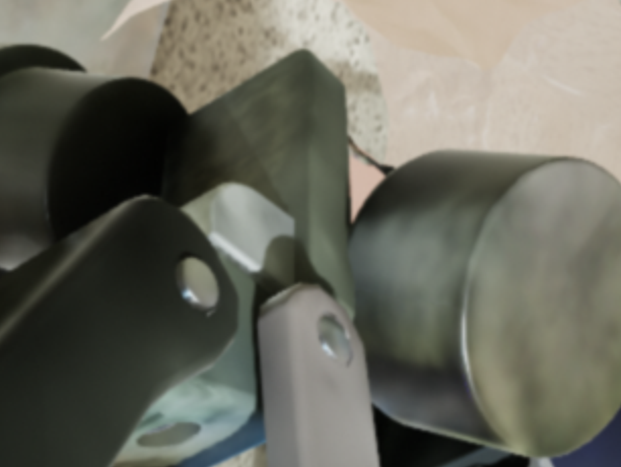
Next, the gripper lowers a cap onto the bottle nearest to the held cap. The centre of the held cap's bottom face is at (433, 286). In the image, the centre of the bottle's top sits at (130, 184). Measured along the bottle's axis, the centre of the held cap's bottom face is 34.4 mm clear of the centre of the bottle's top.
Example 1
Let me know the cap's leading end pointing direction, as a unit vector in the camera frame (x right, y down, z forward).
[-0.72, -0.03, 0.69]

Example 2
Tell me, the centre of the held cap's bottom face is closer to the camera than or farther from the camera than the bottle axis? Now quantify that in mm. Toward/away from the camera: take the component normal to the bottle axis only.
13.8 mm farther

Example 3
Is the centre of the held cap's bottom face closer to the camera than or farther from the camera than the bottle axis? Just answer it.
Farther

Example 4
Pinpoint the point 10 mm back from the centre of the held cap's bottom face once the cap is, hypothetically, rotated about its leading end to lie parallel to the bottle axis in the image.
(510, 300)

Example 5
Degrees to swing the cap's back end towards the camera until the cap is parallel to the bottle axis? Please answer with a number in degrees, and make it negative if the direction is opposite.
-10

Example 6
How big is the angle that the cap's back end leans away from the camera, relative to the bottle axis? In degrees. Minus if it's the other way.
-10

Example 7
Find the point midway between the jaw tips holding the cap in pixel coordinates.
(337, 182)

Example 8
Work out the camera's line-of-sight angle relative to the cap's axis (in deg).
46

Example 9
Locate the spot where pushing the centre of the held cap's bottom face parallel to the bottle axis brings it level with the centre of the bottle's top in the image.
(204, 244)

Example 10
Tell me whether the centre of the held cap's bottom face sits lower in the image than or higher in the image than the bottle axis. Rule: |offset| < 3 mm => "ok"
Lower

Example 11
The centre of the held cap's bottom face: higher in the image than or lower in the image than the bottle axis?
Lower

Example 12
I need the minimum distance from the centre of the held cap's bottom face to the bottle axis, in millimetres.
14.9
